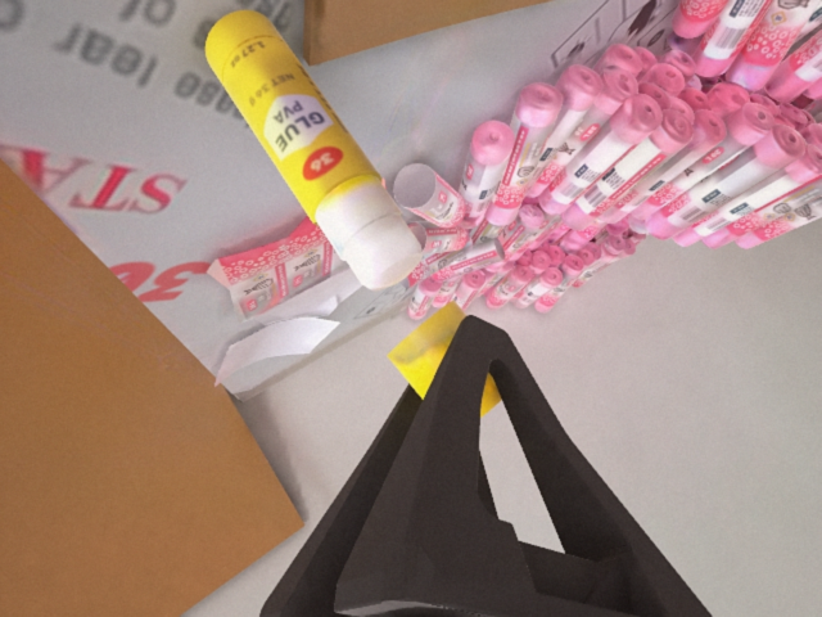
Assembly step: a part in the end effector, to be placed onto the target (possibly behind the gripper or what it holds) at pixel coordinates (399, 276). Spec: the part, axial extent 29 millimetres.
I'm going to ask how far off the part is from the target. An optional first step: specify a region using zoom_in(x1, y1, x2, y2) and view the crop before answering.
zoom_in(350, 210, 590, 450)
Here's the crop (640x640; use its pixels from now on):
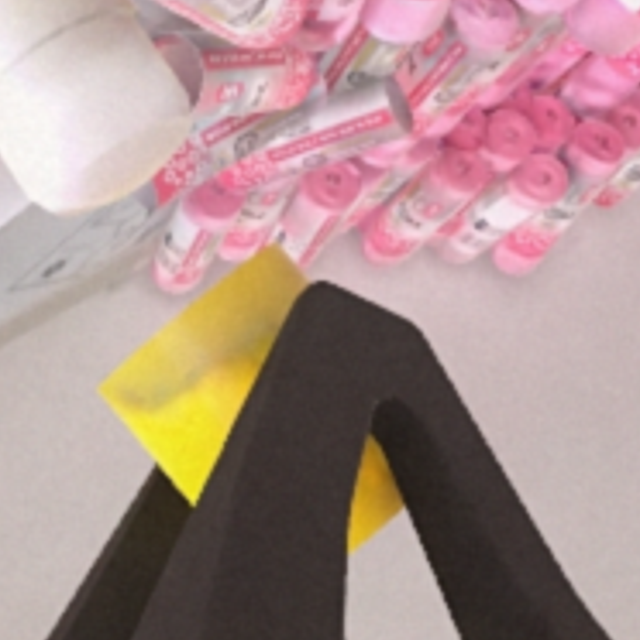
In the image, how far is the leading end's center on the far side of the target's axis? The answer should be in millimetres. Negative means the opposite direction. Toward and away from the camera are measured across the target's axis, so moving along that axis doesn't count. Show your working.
Leading end at (187, 315), target at (132, 178)
Gap along the axis ≈ 15.1 mm
Pushed straight on, it lands at (113, 207)
Its miss has a component of 12.9 px away from the camera
Scale that way ≈ 2.31 px/mm
Offset = 12.9 / 2.31 = 5.6 mm
Answer: 5.6
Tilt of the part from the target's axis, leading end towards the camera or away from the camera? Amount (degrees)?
towards, 6°
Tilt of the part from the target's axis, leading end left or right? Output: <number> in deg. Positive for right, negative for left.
-5
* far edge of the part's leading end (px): (190, 319)
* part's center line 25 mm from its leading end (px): (334, 490)
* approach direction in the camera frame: [-0.55, -0.81, 0.19]
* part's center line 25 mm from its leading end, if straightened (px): (318, 506)
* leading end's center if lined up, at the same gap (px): (210, 290)
